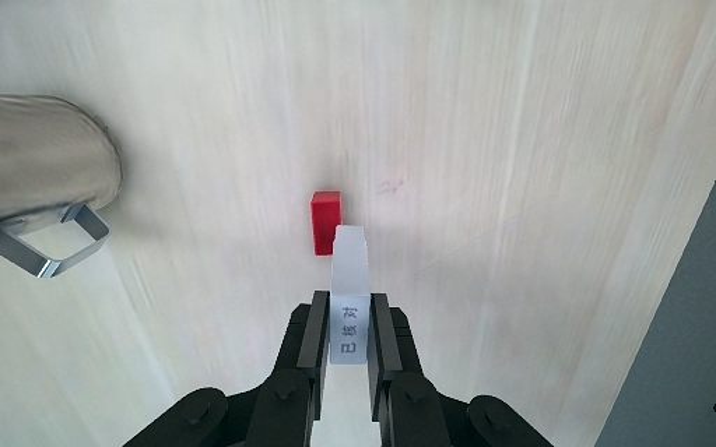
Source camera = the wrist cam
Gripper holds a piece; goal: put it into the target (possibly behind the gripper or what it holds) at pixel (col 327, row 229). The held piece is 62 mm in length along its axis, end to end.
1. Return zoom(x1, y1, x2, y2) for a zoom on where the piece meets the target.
zoom(270, 170, 500, 400)
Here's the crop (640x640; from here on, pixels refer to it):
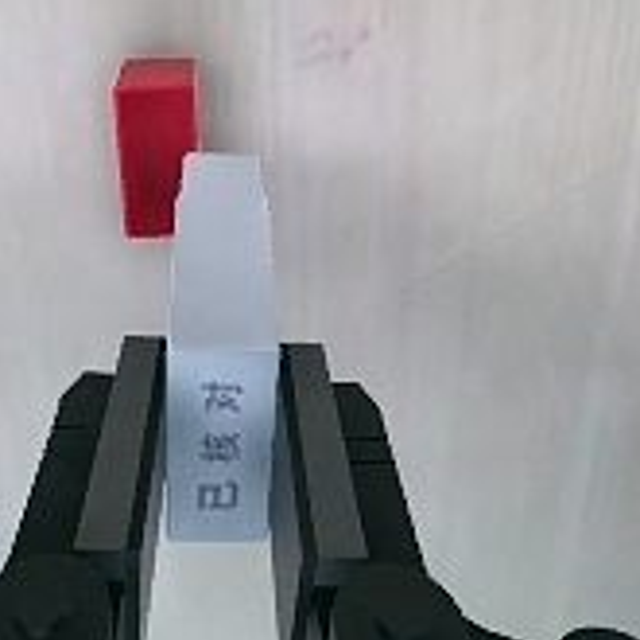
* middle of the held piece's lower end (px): [219, 229]
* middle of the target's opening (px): [158, 164]
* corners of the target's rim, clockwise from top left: [116, 90], [189, 88], [196, 233], [129, 235]
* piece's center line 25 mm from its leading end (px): [219, 297]
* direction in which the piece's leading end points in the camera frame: [-0.03, -0.39, 0.92]
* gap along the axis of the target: 0.0152 m
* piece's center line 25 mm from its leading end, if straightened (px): [220, 297]
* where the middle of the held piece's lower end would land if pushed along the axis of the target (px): [218, 197]
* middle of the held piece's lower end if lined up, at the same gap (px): [153, 194]

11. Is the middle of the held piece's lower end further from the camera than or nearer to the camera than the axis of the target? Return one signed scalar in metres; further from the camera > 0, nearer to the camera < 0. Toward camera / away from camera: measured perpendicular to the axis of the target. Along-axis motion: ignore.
0.0073

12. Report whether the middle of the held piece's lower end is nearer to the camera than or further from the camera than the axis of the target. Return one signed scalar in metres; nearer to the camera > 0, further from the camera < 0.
-0.0073

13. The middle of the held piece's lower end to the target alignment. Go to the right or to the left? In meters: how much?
0.0140 m left

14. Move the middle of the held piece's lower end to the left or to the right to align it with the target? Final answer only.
left

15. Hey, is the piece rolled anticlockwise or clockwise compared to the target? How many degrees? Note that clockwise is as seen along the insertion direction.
3° clockwise

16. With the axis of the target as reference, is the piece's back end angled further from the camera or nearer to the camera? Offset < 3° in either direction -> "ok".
ok

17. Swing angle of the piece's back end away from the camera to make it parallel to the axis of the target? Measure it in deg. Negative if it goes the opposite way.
0
